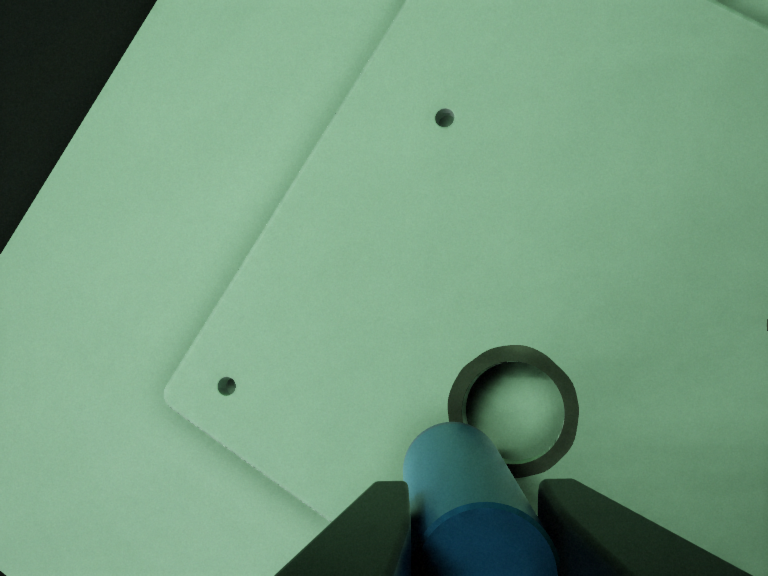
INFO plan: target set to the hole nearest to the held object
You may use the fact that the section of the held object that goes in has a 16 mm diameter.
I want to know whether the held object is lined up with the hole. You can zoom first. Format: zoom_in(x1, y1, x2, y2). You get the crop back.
zoom_in(310, 176, 710, 576)
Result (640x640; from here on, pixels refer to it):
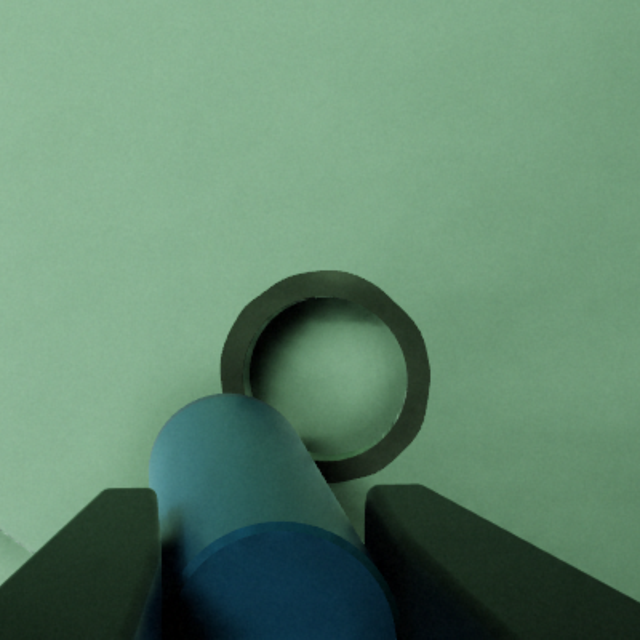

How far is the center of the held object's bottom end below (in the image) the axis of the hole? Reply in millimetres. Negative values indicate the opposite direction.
9.1

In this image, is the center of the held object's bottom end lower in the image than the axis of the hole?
yes

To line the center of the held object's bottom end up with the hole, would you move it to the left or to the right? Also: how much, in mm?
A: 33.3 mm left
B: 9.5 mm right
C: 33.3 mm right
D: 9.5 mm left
B

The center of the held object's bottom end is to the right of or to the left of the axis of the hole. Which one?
left

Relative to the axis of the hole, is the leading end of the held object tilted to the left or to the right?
left

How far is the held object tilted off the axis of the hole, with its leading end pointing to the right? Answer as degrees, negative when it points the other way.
-10.5

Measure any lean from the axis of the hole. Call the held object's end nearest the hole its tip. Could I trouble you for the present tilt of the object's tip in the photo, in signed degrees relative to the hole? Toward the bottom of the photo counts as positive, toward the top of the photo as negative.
-6.6°

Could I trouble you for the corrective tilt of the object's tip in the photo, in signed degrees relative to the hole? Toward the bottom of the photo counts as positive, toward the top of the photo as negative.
+6.6°

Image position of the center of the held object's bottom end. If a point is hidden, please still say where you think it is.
[227, 471]

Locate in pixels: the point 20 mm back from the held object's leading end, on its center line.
[243, 523]

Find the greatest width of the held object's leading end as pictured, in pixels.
158

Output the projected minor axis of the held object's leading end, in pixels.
156

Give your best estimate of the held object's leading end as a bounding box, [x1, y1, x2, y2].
[148, 392, 306, 549]

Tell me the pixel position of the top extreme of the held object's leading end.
[227, 392]

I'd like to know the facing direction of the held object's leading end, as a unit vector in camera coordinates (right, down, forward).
[0.01, -0.01, 1.00]

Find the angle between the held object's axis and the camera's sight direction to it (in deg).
13.3

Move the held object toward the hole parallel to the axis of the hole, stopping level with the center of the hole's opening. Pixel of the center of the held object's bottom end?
[233, 465]

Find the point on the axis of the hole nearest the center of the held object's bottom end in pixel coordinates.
[321, 381]
